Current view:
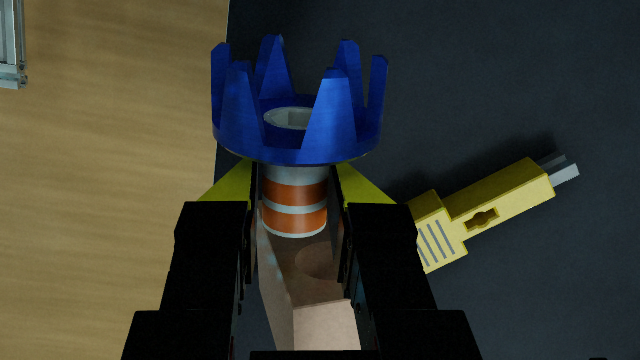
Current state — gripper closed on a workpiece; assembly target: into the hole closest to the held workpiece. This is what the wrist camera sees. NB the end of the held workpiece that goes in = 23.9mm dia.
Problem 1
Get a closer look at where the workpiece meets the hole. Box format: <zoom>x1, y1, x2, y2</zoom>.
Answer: <zoom>90, 0, 450, 360</zoom>
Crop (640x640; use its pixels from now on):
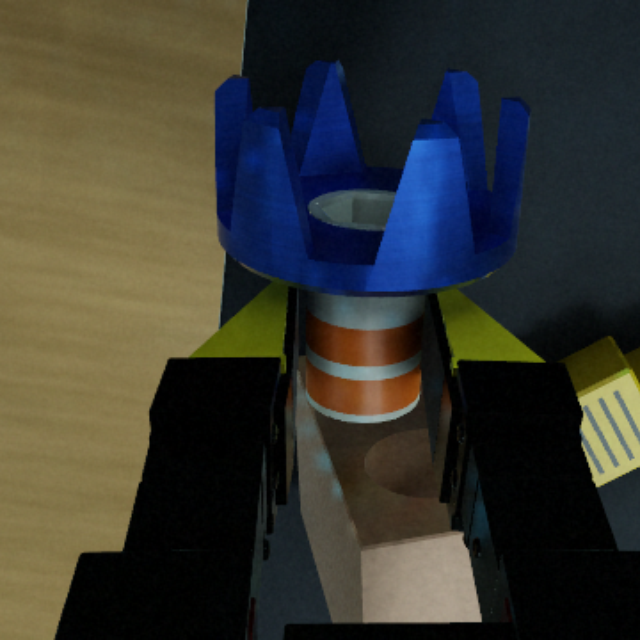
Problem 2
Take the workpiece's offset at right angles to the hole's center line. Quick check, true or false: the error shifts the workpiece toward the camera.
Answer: True
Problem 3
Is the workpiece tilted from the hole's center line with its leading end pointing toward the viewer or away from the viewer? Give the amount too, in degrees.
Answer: away, 1°
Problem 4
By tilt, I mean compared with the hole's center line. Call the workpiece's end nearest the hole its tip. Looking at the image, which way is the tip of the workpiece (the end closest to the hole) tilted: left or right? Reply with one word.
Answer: left
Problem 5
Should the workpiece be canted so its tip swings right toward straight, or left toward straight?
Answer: Right
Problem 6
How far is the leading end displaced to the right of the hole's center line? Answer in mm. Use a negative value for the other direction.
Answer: -14
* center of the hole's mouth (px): (428,461)
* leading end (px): (362,394)
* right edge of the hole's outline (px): (491,460)
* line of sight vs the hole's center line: 58°
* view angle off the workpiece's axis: 60°
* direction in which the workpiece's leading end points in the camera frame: [-0.05, 0.90, 0.43]
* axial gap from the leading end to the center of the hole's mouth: 18 mm
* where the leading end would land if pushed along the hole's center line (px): (364,466)
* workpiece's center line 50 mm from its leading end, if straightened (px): (356,162)
